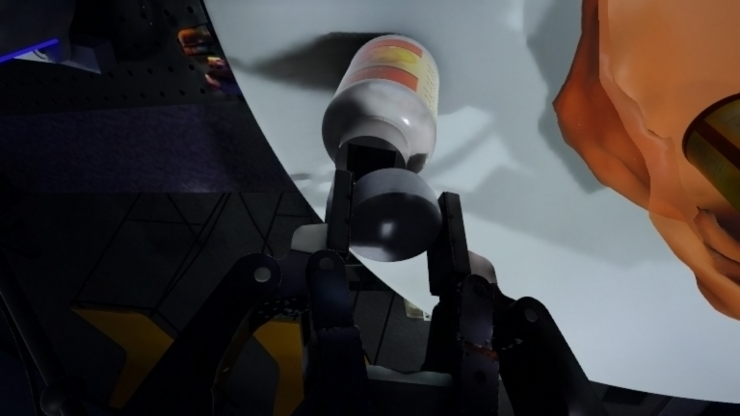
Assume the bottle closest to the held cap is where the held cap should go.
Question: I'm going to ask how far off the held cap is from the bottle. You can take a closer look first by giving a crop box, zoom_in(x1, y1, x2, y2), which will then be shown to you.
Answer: zoom_in(290, 80, 480, 270)
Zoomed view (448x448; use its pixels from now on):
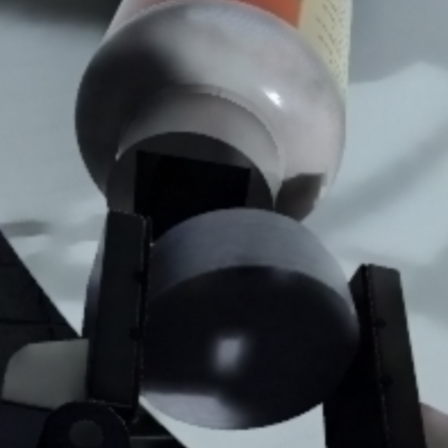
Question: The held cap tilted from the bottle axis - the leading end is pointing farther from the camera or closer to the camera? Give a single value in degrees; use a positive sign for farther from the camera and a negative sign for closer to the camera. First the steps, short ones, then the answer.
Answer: Leading end at (234, 290)
10 mm back along its center line: (239, 328)
If it were straight, that would be at (227, 328)
The difference has a component of 1.4 px closer to the camera
At about 4.17 px/mm, that's 1.4 / 4.17 = 0.3 mm
Its tail end leans asin(0.3 / 10) = 2° that way, so its leading end points farther from the camera
Answer: 2
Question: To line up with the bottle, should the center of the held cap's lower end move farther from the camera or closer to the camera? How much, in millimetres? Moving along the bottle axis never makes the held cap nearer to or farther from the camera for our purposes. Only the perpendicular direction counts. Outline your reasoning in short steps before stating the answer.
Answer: Leading end at (234, 290), bottle at (188, 205)
Gap along the axis ≈ 14.2 mm
Pushed straight on, it lands at (243, 241)
Its miss has a component of 22.9 px farther from the camera
Scale that way ≈ 4.18 px/mm
Offset = 22.9 / 4.18 = 5.5 mm
Answer: closer, 5.5 mm
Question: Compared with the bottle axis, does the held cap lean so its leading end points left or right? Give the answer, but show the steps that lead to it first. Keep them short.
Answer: Leading end at (234, 290)
10 mm back along its center line: (239, 328)
If it were straight, that would be at (227, 328)
The difference has a component of 12.1 px right
At about 5.84 px/mm, that's 12.1 / 5.84 = 2.1 mm
Its tail end leans asin(2.1 / 10) = 12° that way, so its leading end points left
Answer: left
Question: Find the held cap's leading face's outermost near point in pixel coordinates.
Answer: (254, 208)
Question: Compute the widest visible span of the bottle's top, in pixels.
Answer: 170 px
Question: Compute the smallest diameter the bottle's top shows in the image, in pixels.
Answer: 136 px
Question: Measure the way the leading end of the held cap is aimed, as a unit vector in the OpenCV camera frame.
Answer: [-0.05, -0.67, 0.74]
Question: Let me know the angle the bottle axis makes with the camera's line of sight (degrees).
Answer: 37°
